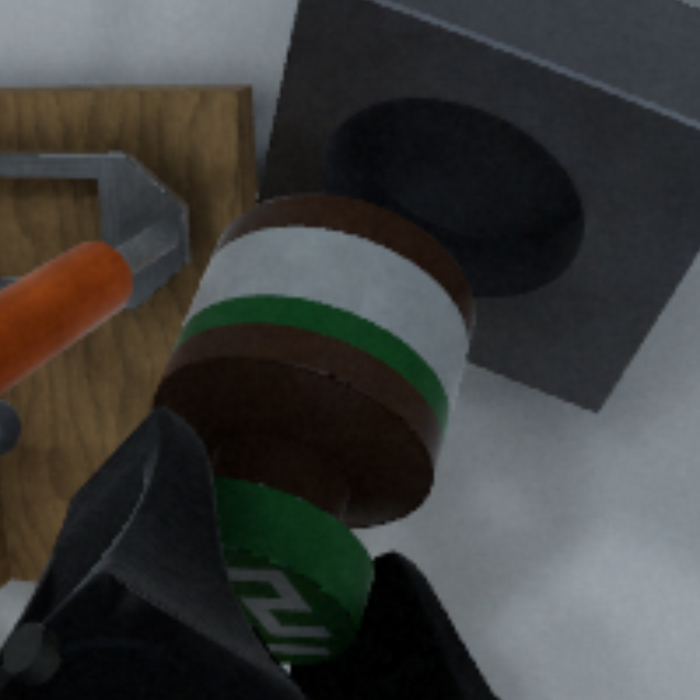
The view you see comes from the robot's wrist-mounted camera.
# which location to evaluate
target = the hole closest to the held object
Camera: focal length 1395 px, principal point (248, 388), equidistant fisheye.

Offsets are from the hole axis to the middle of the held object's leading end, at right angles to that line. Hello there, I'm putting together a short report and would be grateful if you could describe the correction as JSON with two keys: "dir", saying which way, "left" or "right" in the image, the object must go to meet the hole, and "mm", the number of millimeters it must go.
{"dir": "right", "mm": 10.4}

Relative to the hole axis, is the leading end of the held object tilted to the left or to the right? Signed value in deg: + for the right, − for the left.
-4

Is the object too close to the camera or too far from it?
Too far

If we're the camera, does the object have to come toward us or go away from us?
toward us
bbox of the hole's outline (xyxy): [322, 98, 584, 297]
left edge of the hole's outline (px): (324, 151)
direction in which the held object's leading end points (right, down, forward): [0.29, -0.79, 0.55]
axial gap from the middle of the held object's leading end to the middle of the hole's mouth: 19.8 mm
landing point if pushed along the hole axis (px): (384, 197)
